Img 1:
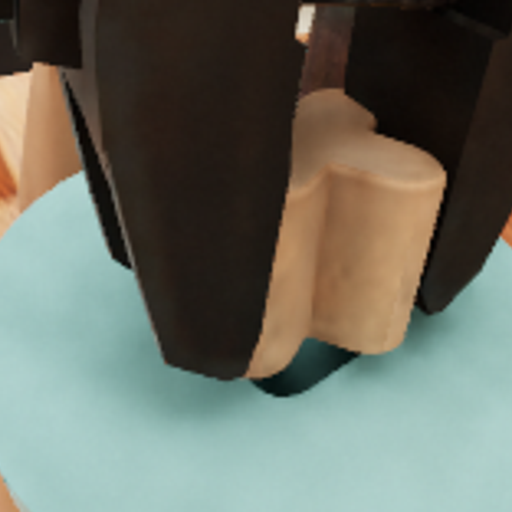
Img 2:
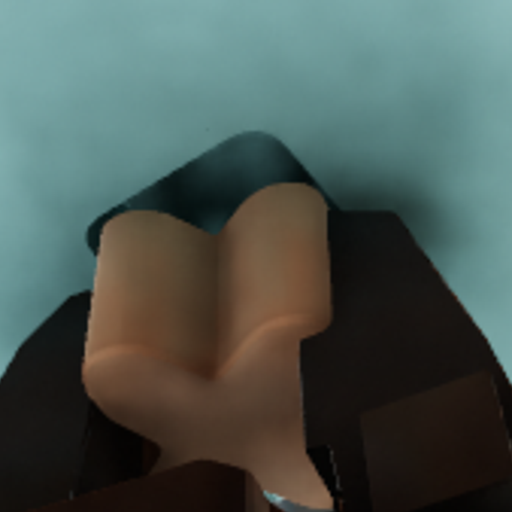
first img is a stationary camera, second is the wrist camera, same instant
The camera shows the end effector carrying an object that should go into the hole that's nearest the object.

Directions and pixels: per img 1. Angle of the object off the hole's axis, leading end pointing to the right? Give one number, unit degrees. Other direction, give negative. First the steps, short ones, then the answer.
Leading end at (287, 297)
20 mm back along its center line: (303, 168)
If it were straight, that would be at (310, 176)
The difference has a component of 8.2 px to the left
At about 8.49 px/mm, that's 8.2 / 8.49 = 1.0 mm
Its rear end leans asin(1.0 / 20) = 3° that way, so its leading end points to the right
So: 3

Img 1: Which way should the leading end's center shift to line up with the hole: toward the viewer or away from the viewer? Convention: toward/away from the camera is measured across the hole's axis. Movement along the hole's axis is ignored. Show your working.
Img 1: leading end at (287, 297), hole at (284, 301)
Img 2: leading end at (232, 290), hole at (234, 252)
Let g be the gap along the axis, d the offset away from img 1's camera, and s the offset to the right in img 1
s ≈ 0.3 mm
In img 1 it looks 0.6 mm out along the axis: 0.71 g + 0.7 d = 0.6
In img 2 it looks 4.4 mm out along the axis: 0.62 g - 0.75 d + 0.21 s = 4.4
Solving: g = 3.6 mm, d = -2.8 mm
So: Away

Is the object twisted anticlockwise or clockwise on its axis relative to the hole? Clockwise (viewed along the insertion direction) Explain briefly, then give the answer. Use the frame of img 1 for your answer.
Across its leading end, its midline runs from (195, 312) to (371, 284)
Matched to the hole, that would run from (212, 337) to (351, 264)
So it's rolled about 23° clockwise
So: Clockwise

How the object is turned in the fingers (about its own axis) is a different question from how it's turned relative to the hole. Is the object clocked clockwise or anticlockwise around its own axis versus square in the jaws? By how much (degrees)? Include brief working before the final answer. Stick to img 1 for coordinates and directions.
Across its leading end, its midline runs from (195, 312) to (371, 284)
Square in the fingers, that would run from (200, 323) to (363, 274)
So it's rolled about 10° clockwise
So: Clockwise, 10 degrees

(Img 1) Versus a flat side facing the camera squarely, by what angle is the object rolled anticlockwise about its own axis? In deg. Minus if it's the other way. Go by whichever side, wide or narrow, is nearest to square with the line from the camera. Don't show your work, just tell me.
24

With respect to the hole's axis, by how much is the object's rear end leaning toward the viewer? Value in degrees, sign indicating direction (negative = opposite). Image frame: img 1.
-4

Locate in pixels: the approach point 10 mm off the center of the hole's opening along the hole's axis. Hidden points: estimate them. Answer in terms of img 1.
(294, 249)

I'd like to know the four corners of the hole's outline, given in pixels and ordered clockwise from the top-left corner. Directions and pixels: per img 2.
(72, 233), (260, 115), (391, 268), (212, 369)

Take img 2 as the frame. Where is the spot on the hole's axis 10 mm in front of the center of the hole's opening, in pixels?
(237, 309)

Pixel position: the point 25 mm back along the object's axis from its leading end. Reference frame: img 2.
(235, 437)

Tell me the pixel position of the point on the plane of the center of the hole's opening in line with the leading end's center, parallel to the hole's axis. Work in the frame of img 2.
(231, 270)

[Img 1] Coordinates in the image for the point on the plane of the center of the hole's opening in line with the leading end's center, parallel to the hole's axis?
(284, 315)
